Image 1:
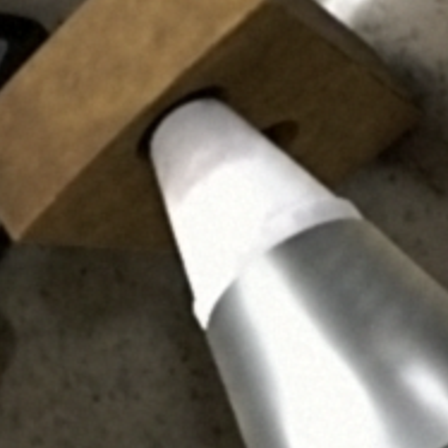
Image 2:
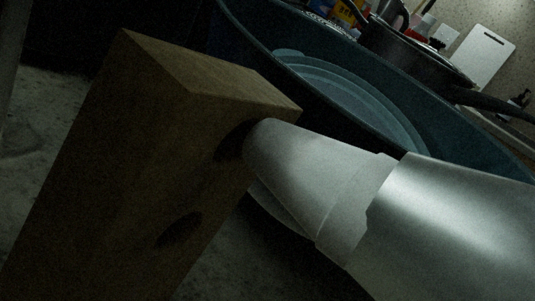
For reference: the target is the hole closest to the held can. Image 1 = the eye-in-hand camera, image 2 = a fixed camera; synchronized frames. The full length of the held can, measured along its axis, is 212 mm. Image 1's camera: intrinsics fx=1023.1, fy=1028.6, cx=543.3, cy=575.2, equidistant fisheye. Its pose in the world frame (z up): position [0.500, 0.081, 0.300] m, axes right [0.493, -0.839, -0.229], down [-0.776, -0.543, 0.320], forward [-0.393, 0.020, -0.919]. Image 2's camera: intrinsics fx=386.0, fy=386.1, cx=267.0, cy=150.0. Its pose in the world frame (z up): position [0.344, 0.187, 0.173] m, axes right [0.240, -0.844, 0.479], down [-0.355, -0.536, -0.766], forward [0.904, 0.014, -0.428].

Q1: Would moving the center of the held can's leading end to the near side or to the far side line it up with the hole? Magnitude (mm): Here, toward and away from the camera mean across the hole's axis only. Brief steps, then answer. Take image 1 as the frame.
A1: Image 1: leading end at (184, 123), hole at (183, 124)
Image 2: leading end at (254, 137), hole at (238, 144)
Let g be the gap along the axis, d the offset away from image 1's camera, and s the offset to the right in image 1
s ≈ 0.4 mm
In image 1 it looks 0.2 mm out along the axis: 0.91 g + 0.42 d = 0.2
In image 2 it looks -5.5 mm across the axis (down is positive): 0.99 d - 0.11 s = -5.5
Solving: g = 2.8 mm, d = -5.5 mm
Answer: 5.5 mm to the far side
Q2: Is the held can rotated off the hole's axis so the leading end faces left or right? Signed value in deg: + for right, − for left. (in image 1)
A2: 2
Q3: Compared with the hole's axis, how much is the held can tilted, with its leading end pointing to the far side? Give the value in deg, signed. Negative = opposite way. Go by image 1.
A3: 9
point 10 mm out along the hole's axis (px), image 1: (208, 158)
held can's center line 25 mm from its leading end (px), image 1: (241, 211)
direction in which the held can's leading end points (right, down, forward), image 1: [-0.56, -0.82, 0.04]
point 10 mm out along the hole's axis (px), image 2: (258, 163)
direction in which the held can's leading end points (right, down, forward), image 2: [-0.78, -0.49, 0.40]
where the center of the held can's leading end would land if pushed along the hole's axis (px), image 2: (249, 132)
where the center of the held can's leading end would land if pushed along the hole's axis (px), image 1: (178, 114)
